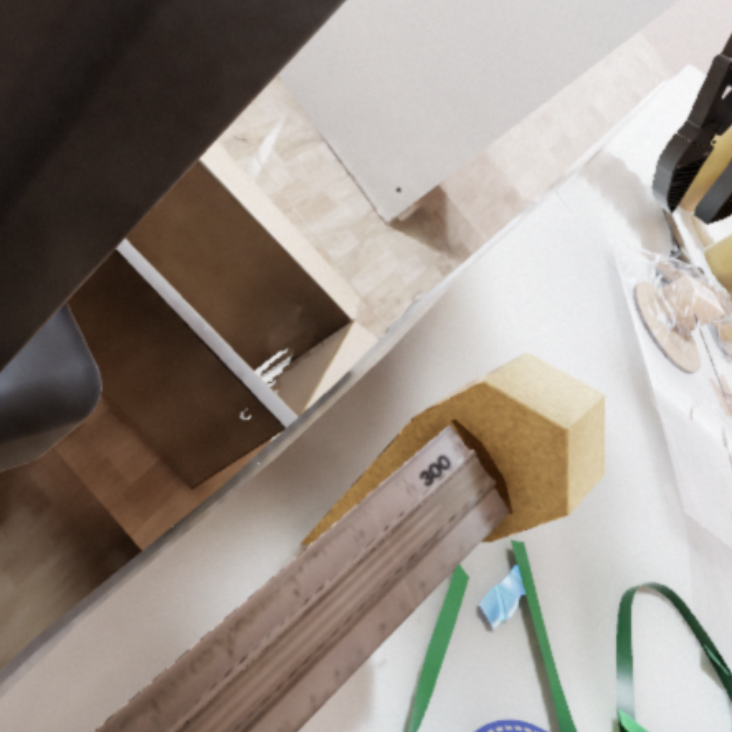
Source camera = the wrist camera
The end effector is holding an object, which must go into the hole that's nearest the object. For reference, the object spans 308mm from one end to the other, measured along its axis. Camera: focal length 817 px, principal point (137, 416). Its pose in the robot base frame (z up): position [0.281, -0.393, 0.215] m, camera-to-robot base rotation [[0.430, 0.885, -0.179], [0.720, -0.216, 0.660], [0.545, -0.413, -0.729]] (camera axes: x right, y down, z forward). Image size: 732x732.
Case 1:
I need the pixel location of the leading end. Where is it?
(481, 467)

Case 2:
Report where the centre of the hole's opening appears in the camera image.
(486, 464)

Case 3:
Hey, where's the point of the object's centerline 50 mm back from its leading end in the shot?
(386, 557)

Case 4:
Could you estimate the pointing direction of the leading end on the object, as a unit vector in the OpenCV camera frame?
[0.73, -0.46, 0.51]

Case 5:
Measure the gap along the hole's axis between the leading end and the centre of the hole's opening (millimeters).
4.7 mm

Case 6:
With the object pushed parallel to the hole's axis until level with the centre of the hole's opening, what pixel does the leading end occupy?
(487, 462)

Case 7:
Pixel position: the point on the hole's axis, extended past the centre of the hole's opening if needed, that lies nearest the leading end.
(480, 469)

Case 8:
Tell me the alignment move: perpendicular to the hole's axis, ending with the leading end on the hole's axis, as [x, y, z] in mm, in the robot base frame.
[0.3, 0.0, -0.4]

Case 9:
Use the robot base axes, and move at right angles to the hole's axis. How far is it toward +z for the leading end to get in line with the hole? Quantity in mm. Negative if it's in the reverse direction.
-0.4

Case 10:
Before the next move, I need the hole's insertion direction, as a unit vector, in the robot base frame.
[-0.08, 1.00, 0.00]

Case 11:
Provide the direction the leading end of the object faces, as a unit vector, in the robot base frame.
[-0.18, 0.96, 0.21]

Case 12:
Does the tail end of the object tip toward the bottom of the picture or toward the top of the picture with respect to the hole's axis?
down

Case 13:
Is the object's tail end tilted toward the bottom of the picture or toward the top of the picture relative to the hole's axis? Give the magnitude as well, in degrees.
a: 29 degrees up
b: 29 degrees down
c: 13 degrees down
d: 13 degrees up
c

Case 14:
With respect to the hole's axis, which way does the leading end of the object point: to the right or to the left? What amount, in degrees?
right, 5 degrees

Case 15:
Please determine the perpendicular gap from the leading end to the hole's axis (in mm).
0.5 mm
